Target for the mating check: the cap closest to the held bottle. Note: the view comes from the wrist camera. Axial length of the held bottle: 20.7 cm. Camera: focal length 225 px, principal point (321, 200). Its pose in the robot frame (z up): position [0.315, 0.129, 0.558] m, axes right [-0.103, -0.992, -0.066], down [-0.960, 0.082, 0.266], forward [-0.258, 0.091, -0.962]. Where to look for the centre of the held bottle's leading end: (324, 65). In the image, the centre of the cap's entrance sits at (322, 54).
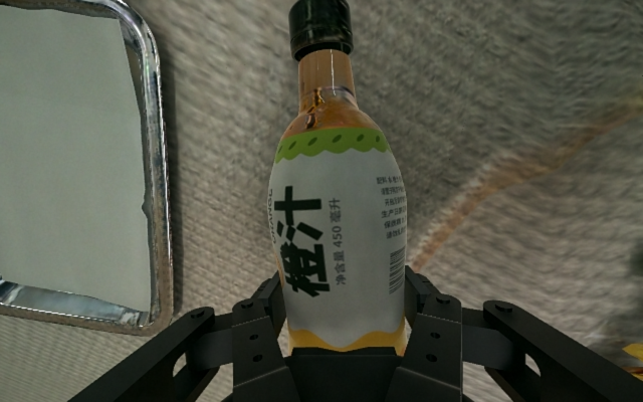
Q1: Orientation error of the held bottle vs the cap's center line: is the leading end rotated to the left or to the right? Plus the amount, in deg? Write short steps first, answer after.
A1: Leading end at (324, 65)
50 mm back along its center line: (332, 164)
If it were straight, that would be at (333, 164)
The difference has a component of 0.7 px to the left
At about 1.85 px/mm, that's 0.7 / 1.85 = 0.4 mm
Its back end leans asin(0.4 / 50) = 0° that way
Final answer: 0°
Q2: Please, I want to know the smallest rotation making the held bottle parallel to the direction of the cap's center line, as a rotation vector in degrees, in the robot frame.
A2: [0, -12, 0]
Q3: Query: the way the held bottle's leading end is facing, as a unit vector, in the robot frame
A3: [0.98, 0.00, -0.20]
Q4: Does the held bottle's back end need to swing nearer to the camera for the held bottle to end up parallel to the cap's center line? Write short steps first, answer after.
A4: If it were straight, the held bottle would be seen about 74° from end-on
It's seen about 63° from end-on
Its back end leans 74 - 63 = 11° nearer to the camera, so its leading end points further from the camera
Final answer: No
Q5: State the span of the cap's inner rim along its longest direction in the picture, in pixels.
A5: 57 px
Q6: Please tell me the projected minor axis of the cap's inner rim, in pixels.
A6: 21 px
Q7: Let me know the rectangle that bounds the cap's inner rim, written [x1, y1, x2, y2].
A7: [294, 41, 350, 63]
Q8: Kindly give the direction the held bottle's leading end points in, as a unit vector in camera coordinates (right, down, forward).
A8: [-0.09, -0.99, -0.06]
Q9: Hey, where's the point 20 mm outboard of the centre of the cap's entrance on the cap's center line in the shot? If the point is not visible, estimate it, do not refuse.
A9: (326, 96)
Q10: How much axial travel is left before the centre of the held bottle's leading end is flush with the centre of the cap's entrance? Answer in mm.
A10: 5.6 mm
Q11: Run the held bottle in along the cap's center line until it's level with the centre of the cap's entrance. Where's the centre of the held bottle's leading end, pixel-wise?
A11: (323, 52)
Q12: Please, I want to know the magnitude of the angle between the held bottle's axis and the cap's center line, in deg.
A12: 12°
